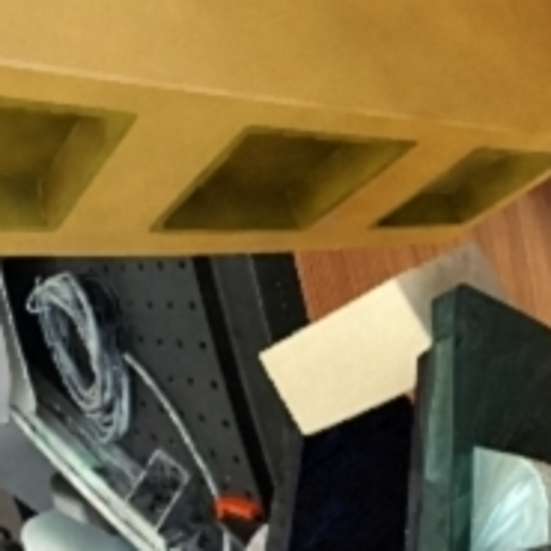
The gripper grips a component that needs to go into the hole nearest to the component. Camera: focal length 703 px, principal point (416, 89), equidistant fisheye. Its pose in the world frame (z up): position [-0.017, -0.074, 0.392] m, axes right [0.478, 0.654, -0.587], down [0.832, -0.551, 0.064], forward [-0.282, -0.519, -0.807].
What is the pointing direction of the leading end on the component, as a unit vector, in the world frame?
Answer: [-1.00, 0.00, 0.02]
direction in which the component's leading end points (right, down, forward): [-0.49, -0.83, 0.26]
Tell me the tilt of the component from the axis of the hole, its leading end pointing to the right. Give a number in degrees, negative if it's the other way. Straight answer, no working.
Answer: -9.9
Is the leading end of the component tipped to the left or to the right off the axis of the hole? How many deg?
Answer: left, 9.9°
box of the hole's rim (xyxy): [155, 132, 407, 229]
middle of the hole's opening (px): (280, 189)
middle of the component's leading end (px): (368, 297)
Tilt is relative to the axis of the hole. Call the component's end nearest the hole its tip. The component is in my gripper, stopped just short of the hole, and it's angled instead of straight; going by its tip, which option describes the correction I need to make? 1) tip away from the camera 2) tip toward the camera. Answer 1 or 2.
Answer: 1
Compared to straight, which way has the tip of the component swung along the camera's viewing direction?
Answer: Toward the camera
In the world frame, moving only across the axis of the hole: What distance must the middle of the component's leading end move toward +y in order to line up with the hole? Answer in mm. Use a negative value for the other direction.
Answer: -8
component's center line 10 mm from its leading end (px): (399, 351)
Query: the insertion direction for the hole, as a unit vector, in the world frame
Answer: [-0.98, 0.00, -0.21]
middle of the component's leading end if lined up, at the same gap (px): (320, 317)
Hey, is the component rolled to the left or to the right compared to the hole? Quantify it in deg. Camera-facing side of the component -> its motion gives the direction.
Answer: right, 9.9°
